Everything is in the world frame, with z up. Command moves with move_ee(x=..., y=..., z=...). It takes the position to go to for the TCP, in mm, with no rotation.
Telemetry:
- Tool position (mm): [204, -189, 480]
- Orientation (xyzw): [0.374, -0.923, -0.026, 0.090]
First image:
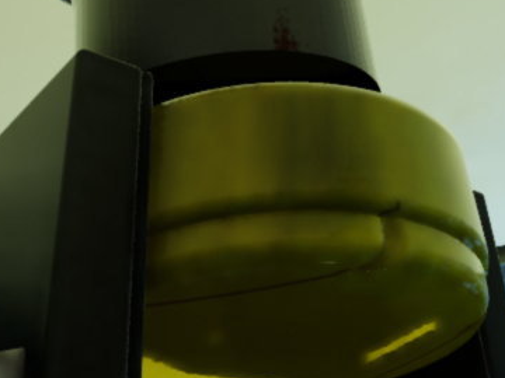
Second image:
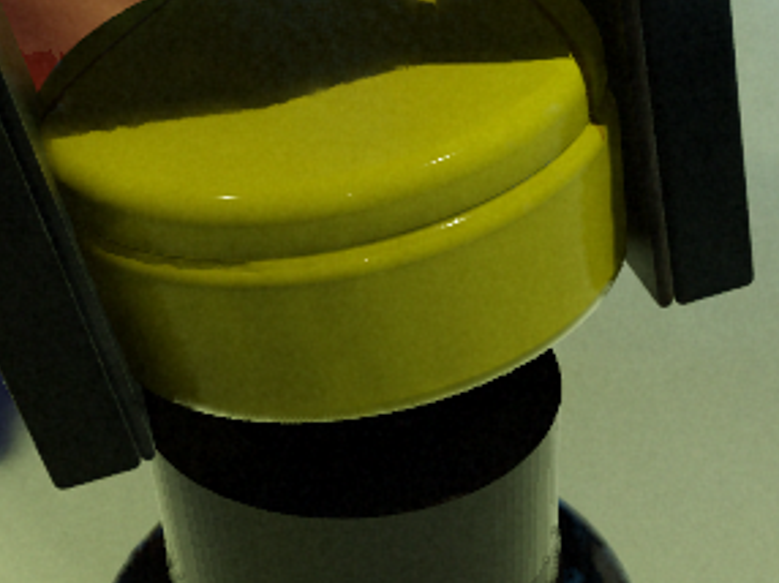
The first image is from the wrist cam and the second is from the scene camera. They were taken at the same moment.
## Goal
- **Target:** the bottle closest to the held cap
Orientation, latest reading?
[0.374, -0.923, -0.026, 0.090]
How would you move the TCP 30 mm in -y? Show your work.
Now at [204, -189, 480]
Move by [0, -30, 0]
x: 204 + 0 = 204
y: -189 - 30 = -219
z: 480 + 0 = 480
Answer: move_ee(x=204, y=-219, z=480)
